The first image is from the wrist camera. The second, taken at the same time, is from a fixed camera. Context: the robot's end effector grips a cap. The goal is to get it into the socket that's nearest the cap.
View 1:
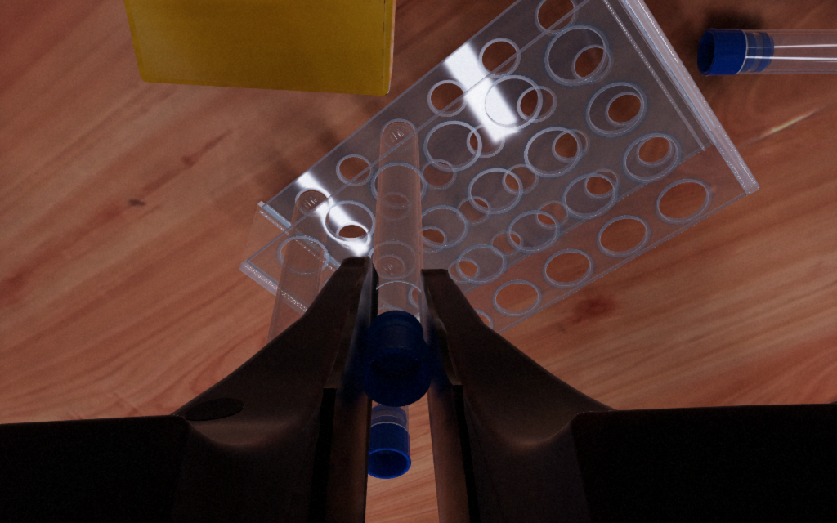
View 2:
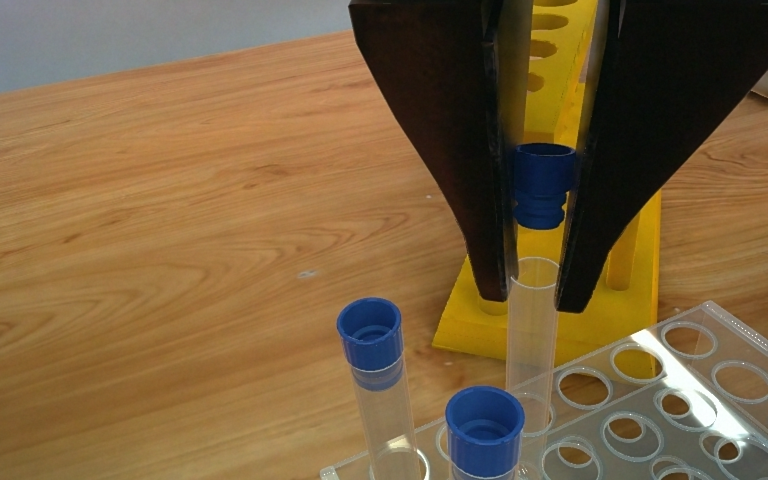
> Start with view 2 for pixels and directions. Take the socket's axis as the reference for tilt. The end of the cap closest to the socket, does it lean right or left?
It leans left.
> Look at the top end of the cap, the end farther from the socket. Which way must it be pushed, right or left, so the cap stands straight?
Left
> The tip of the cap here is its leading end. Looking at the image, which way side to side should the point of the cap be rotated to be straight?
Right
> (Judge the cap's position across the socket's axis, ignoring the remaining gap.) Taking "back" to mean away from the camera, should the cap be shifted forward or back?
forward
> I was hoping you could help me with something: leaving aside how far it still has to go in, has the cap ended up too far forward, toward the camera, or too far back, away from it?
back
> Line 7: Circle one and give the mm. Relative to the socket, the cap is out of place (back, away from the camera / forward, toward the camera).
Back, away from the camera, 3.1 mm
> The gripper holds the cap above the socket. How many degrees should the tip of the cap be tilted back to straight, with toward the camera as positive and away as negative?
-14°
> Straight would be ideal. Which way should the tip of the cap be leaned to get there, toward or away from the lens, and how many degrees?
Away from the lens, 14°
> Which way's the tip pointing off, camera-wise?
Toward the camera.
